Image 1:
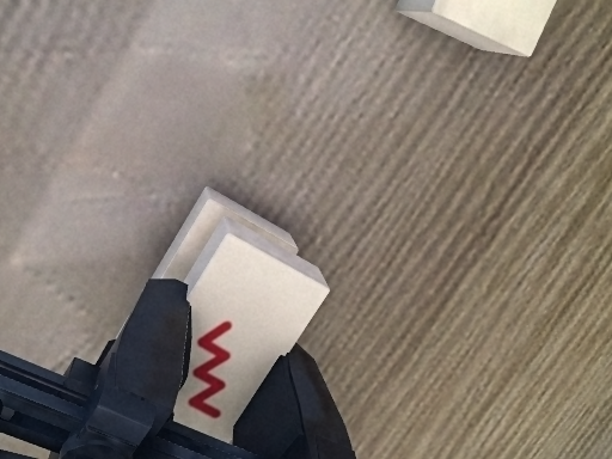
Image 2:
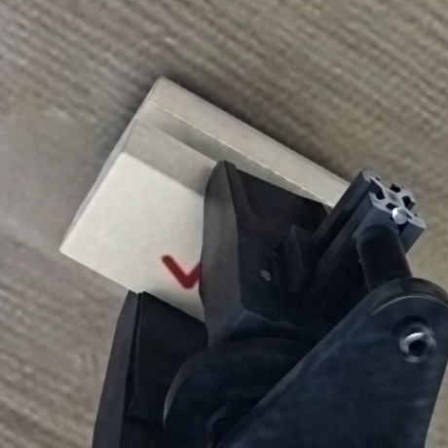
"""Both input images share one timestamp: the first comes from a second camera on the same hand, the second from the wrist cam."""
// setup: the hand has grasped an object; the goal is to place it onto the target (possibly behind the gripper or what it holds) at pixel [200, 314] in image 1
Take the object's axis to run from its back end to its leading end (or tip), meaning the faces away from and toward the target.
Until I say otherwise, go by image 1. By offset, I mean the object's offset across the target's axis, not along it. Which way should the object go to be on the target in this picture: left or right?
left

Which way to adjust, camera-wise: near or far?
Near.
